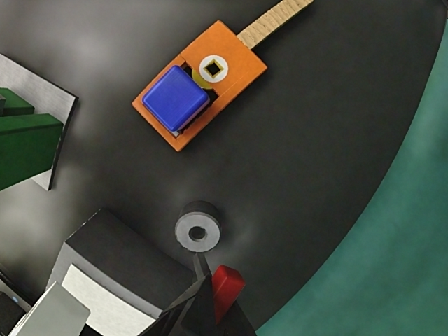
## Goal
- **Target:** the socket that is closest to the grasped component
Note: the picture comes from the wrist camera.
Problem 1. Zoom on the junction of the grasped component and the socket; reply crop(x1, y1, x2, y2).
crop(150, 210, 250, 310)
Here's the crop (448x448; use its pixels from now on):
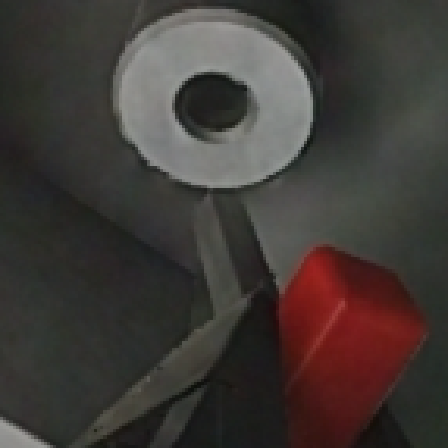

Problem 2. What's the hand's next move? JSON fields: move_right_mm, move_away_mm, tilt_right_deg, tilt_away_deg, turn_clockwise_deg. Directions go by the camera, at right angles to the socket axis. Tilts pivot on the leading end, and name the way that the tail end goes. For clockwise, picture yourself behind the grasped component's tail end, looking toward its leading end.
{"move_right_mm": -3.4, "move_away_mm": -7.3, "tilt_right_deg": -10, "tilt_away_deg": 13, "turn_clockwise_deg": 0}

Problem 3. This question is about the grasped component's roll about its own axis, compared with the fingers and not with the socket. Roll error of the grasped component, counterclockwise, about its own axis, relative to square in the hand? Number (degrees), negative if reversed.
18
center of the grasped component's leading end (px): (218, 212)
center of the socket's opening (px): (215, 108)
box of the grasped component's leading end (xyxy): [189, 186, 246, 237]
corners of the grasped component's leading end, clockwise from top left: (209, 186), (246, 203), (226, 237), (189, 221)
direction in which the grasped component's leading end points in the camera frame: [-0.23, -0.05, 0.97]
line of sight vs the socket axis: 31 degrees
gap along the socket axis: 26.1 mm
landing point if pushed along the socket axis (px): (227, 140)
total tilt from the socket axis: 16 degrees
